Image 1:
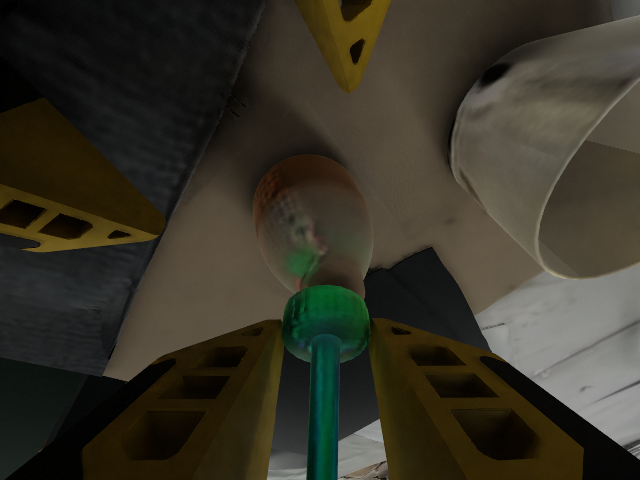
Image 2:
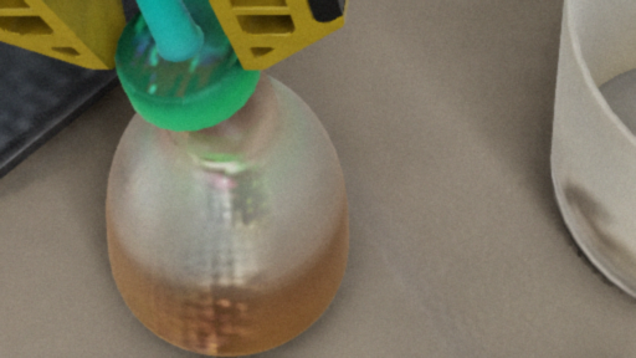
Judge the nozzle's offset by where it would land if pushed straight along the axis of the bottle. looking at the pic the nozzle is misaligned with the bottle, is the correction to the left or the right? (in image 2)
to the right
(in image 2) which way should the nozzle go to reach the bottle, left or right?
right
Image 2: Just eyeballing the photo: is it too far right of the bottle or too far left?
It's too far left.
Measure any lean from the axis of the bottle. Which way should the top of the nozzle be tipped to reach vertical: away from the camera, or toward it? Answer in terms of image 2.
toward
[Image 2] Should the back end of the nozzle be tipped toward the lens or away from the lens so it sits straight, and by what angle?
Toward the lens, 2.2°
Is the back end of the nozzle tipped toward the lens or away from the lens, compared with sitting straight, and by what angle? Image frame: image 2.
Away from the lens, 2.2°
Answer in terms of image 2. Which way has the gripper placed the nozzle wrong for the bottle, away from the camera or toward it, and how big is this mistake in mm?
Away from the camera, 1.6 mm.
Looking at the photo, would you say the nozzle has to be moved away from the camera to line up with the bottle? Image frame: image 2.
No
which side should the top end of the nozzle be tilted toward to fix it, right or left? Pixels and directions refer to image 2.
right
